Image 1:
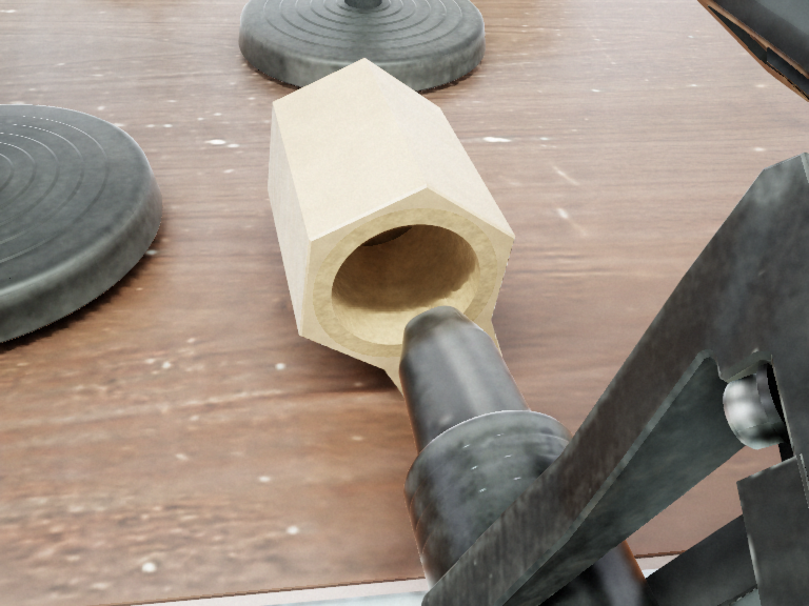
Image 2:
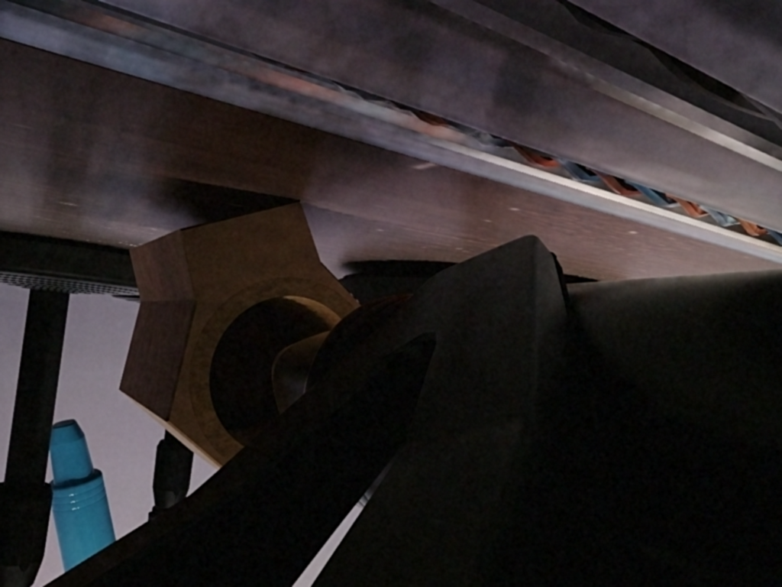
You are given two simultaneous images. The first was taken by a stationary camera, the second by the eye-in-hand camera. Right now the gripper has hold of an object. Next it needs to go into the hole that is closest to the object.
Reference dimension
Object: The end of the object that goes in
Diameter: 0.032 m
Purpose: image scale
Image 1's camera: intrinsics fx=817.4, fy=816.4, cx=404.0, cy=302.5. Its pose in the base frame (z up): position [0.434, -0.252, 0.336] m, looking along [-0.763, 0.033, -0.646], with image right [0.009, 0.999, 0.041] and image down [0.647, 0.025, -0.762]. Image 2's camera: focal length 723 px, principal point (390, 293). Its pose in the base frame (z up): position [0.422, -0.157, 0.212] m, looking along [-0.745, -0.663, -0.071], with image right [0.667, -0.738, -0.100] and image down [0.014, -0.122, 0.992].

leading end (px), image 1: (437, 334)
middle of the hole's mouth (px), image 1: (406, 287)
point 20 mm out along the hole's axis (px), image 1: (430, 348)
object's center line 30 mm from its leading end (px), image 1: (480, 444)
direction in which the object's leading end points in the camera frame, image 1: [-0.23, -0.65, 0.73]
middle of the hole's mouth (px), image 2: (289, 376)
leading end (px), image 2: (306, 383)
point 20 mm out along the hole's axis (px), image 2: (327, 385)
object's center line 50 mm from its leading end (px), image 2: (453, 413)
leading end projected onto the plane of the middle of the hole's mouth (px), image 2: (277, 376)
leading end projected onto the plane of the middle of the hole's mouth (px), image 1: (418, 286)
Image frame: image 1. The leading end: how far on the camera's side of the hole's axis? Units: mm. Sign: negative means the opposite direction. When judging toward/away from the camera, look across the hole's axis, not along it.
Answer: -0.7
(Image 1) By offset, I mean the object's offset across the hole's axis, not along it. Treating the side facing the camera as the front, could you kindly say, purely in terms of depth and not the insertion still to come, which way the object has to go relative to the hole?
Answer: Toward the front
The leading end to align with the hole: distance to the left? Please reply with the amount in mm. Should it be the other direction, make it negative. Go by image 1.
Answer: 2.5
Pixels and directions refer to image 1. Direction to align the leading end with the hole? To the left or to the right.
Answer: left
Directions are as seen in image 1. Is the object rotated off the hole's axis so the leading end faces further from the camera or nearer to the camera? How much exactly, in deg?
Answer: nearer, 0.7°
